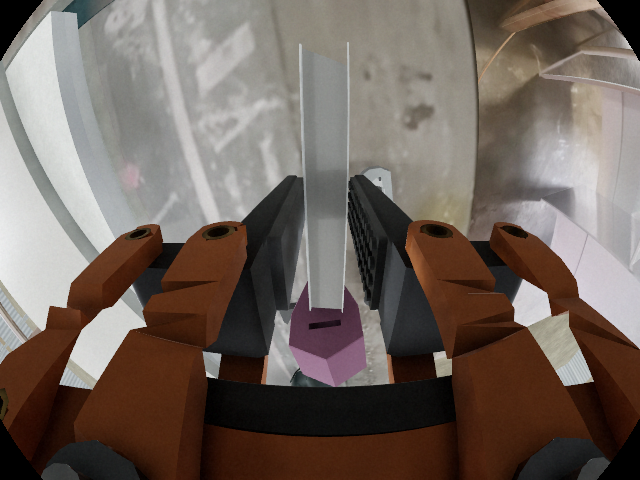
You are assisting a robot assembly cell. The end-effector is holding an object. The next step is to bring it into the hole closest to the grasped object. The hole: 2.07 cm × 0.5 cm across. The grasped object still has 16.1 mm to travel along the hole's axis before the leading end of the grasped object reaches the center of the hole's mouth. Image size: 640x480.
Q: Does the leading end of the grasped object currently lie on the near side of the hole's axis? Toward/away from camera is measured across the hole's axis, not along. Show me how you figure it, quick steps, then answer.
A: Leading end at (326, 309), hole at (324, 324)
Gap along the axis ≈ 16.1 mm
Pushed straight in, it lands at (330, 326)
Its miss has a component of 2.9 px to the near side
Scale that way ≈ 1.2 px/mm
Offset = 2.9 / 1.2 = 2.4 mm
Final answer: yes

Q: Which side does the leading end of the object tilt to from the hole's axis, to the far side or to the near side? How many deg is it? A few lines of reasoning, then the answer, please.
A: Leading end at (326, 309)
50 mm back along its center line: (326, 233)
If it were straight, that would be at (308, 237)
The difference has a component of 0.7 px to the far side
At about 1.07 px/mm, that's 0.7 / 1.07 = 0.7 mm
Its back end leans asin(0.7 / 50) = 1° that way, so its leading end points to the near side
Final answer: near side, 1 degree

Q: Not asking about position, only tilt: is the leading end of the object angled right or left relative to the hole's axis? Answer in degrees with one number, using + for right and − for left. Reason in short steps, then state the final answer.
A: Leading end at (326, 309)
50 mm back along its center line: (326, 233)
If it were straight, that would be at (308, 237)
The difference has a component of 18.5 px right
At about 2.12 px/mm, that's 18.5 / 2.12 = 8.7 mm
Its back end leans asin(8.7 / 50) = 10° that way, so its leading end points left
Final answer: -10

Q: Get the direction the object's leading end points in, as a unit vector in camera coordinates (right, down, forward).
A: [0.02, 0.87, 0.49]

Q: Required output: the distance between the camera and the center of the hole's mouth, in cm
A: 16.4 cm

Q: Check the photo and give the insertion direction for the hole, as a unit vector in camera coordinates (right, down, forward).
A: [0.19, 0.83, 0.52]

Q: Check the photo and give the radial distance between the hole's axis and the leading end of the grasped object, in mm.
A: 4.2 mm
